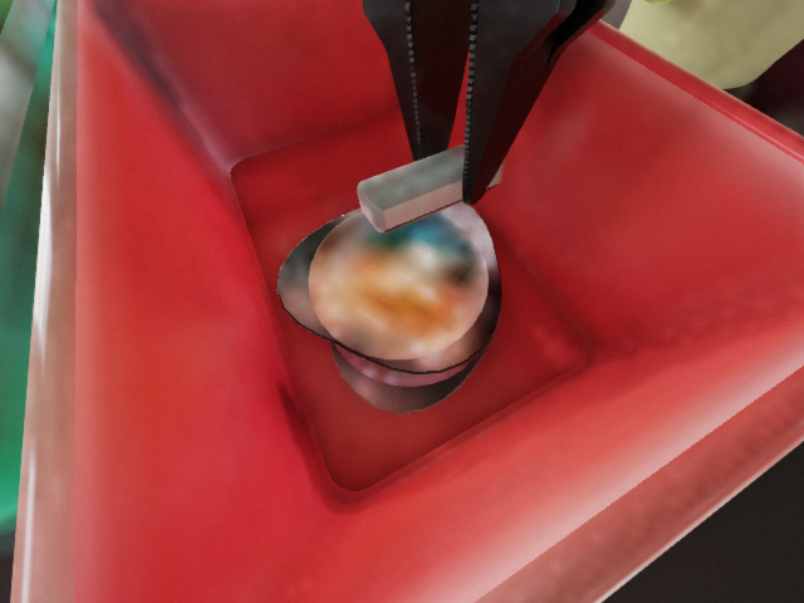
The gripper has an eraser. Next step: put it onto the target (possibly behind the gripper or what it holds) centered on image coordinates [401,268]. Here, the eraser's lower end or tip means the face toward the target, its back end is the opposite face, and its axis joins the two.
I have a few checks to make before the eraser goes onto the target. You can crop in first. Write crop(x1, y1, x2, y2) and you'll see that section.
crop(270, 130, 540, 400)
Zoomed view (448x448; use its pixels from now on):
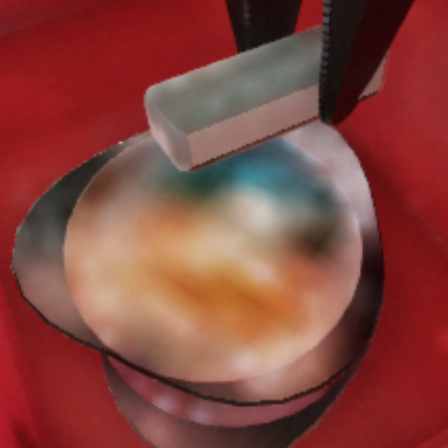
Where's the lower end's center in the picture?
[268, 118]
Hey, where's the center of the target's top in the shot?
[217, 231]
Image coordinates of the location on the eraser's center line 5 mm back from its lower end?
[268, 88]
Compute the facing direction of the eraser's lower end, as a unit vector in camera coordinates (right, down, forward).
[0.11, 0.60, 0.79]
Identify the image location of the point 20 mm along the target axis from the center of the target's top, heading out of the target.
[215, 154]
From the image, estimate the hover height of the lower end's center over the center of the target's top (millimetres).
14.9
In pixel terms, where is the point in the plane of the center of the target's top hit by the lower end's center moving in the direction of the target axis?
[261, 178]
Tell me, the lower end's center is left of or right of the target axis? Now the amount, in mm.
7.5 mm right
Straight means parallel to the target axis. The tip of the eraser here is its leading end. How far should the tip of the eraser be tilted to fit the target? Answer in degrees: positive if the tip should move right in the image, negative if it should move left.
-6°
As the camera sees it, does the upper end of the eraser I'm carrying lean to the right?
No
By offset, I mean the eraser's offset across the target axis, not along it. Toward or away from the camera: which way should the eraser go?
Toward the camera
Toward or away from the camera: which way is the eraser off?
Away from the camera
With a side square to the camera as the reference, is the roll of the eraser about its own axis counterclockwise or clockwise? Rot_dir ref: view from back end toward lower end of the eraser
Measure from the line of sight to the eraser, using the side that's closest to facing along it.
counterclockwise
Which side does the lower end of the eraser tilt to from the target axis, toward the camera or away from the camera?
toward
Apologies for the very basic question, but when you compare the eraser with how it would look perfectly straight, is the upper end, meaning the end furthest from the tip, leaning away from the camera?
Yes
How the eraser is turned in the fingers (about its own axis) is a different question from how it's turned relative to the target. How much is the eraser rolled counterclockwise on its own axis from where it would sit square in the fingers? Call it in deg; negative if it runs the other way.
-18
